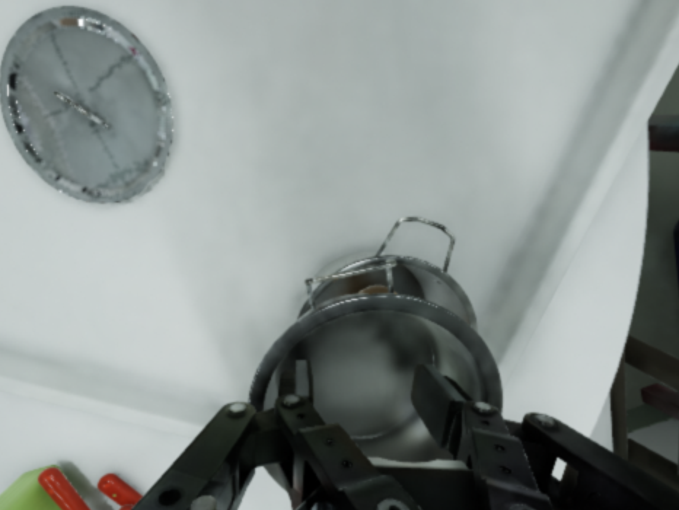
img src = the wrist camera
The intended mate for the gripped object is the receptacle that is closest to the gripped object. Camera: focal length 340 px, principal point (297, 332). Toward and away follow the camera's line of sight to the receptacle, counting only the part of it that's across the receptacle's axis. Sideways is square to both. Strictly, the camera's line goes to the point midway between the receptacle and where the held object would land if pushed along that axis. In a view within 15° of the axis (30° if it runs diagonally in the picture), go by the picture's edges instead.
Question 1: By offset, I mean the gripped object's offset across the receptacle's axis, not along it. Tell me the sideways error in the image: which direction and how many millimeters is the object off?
Left, 18.2 mm
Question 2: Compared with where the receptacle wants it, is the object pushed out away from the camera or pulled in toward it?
Pushed out
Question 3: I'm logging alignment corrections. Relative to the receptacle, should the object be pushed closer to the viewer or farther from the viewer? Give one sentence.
It should be pushed closer to the viewer.
